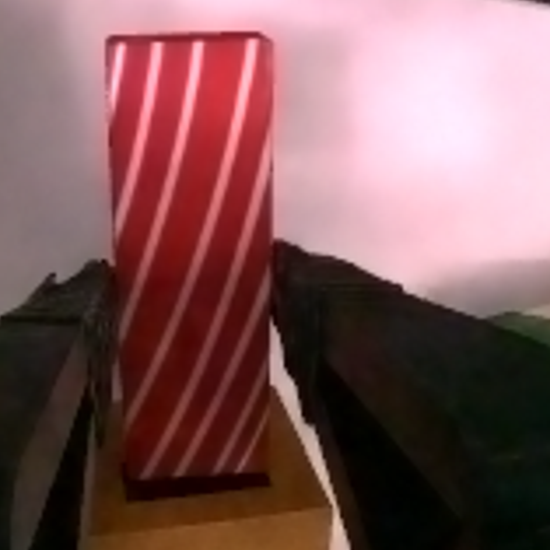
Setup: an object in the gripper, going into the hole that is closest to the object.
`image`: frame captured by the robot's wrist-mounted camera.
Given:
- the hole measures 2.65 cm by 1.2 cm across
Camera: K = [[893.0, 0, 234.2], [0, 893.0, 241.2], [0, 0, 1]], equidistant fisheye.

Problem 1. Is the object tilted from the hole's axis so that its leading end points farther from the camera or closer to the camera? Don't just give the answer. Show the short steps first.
Leading end at (195, 462)
50 mm back along its center line: (190, 198)
If it were straight, that would be at (190, 202)
The difference has a component of 4.4 px farther from the camera
At about 2.2 px/mm, that's 4.4 / 2.2 = 2.0 mm
Its back end leans asin(2.0 / 50) = 2° that way, so its leading end points closer to the camera
Answer: closer
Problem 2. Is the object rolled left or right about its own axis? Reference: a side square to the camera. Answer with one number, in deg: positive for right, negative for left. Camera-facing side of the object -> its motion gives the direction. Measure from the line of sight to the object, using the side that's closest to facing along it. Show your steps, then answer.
Across its leading end, its midline runs from (126, 467) to (262, 456)
Square to the camera, that would run from (126, 462) to (263, 460)
So it's rolled about 6° right
Answer: 6
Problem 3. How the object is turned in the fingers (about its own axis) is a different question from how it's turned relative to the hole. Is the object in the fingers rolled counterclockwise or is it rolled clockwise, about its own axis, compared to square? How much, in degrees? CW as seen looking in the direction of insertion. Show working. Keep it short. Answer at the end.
Across its leading end, its midline runs from (126, 467) to (262, 456)
Square in the fingers, that would run from (126, 465) to (263, 458)
So it's rolled about 3° counterclockwise
Answer: counterclockwise, 3°
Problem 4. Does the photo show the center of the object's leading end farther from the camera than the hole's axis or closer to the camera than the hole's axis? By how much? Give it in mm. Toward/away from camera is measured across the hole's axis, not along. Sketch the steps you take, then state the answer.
Leading end at (195, 462), hole at (194, 474)
Gap along the axis ≈ 2.6 mm
Pushed straight in, it lands at (195, 473)
Its miss has a component of 1.3 px farther from the camera
Scale that way ≈ 3.32 px/mm
Offset = 1.3 / 3.32 = 0.4 mm
Answer: farther, 0.4 mm
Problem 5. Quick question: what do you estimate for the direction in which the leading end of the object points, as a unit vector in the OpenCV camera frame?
[0.00, 0.94, 0.35]
